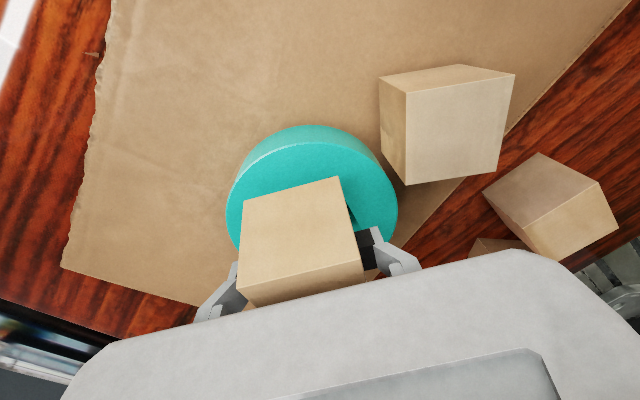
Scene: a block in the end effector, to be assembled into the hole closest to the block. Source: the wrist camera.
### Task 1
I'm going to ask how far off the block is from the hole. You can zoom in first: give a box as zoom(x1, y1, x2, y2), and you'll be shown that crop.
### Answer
zoom(180, 100, 450, 370)
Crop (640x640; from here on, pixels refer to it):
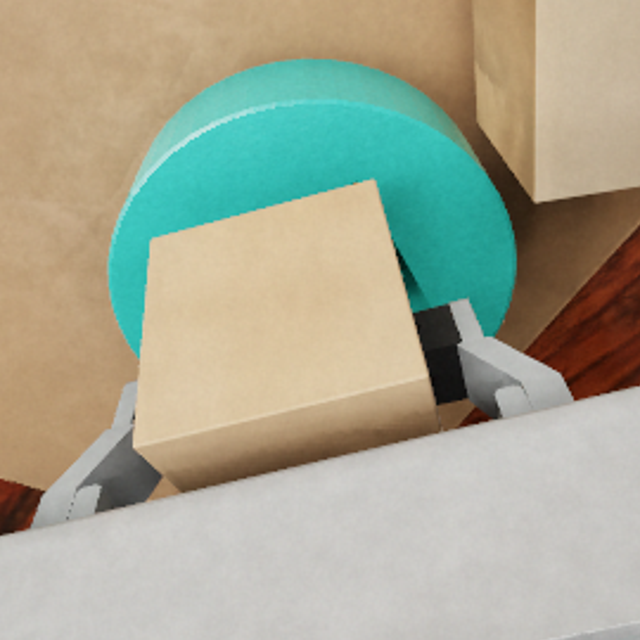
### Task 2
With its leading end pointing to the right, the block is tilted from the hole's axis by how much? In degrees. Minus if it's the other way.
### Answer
-4
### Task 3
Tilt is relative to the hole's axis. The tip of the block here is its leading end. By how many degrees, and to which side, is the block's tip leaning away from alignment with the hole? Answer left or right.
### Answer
4 degrees, left
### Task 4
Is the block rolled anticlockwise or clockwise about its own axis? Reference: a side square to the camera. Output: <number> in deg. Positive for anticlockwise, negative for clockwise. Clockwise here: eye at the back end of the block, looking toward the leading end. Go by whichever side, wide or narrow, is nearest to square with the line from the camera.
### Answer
11
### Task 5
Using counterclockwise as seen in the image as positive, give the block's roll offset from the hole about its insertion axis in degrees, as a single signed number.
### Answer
-13
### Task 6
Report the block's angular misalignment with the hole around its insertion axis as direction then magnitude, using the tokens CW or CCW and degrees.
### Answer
CW 13
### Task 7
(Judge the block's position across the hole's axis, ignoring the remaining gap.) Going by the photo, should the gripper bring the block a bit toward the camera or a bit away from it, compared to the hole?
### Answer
A bit away from the camera, 21 mm.
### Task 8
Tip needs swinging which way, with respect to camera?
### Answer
Away from the camera.
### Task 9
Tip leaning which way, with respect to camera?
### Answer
Toward the camera.
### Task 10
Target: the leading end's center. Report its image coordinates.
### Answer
(291, 277)
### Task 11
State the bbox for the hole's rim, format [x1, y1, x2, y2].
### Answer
[183, 180, 437, 388]
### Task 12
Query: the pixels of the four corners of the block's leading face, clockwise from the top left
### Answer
(149, 238), (374, 177), (408, 309), (227, 355)
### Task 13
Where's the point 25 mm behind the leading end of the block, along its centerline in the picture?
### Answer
(300, 349)
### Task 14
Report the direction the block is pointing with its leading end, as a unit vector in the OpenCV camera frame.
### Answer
[-0.13, -0.71, 0.69]
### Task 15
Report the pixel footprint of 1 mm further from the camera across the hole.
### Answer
2.4
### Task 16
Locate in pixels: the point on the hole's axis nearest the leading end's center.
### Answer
(318, 331)
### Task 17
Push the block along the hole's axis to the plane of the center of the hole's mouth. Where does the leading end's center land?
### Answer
(291, 242)
